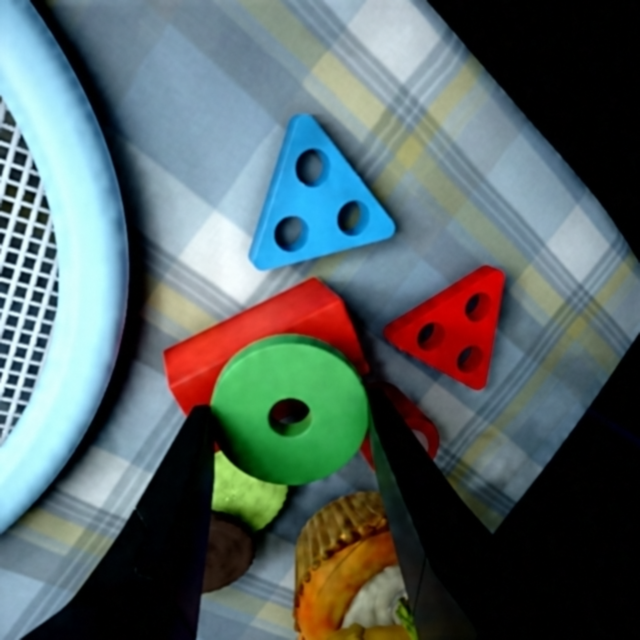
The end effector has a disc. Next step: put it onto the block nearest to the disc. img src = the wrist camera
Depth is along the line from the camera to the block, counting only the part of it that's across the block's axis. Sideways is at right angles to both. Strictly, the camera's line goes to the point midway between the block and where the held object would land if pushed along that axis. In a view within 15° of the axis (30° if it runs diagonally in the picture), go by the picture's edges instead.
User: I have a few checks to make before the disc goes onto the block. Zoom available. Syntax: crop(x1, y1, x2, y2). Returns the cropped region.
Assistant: crop(90, 170, 460, 540)
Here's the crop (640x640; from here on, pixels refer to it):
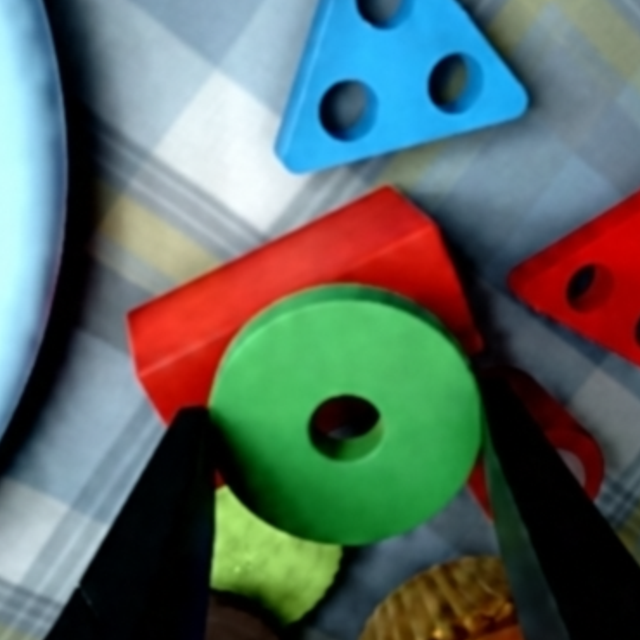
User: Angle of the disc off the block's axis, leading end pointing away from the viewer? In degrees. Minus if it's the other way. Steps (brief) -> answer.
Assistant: Leading end at (346, 406)
10 mm back along its center line: (346, 436)
If it were straight, that would be at (363, 436)
The difference has a component of 7.2 px toward the viewer
At about 5.33 px/mm, that's 7.2 / 5.33 = 1.4 mm
Its back end leans asin(1.4 / 10) = 8° that way, so its leading end points away from the viewer
=> 8
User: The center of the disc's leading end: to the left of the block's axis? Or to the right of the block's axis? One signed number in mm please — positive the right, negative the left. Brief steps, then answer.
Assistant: Leading end at (346, 406), block at (320, 362)
Gap along the axis ≈ 16.7 mm
Pushed straight on, it lands at (321, 363)
Its miss has a component of 0.2 px to the right
Scale that way ≈ 5.53 px/mm
Offset = 0.2 / 5.53 = 0.0 mm
=> 0.0
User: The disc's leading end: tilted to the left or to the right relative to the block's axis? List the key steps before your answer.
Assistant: Leading end at (346, 406)
10 mm back along its center line: (346, 436)
If it were straight, that would be at (363, 436)
The difference has a component of 14.5 px to the left
At about 6.42 px/mm, that's 14.5 / 6.42 = 2.3 mm
Its back end leans asin(2.3 / 10) = 13° that way, so its leading end points to the right
=> Right
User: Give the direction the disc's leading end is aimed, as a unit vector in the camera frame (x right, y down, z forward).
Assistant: [-0.05, -0.32, 0.95]
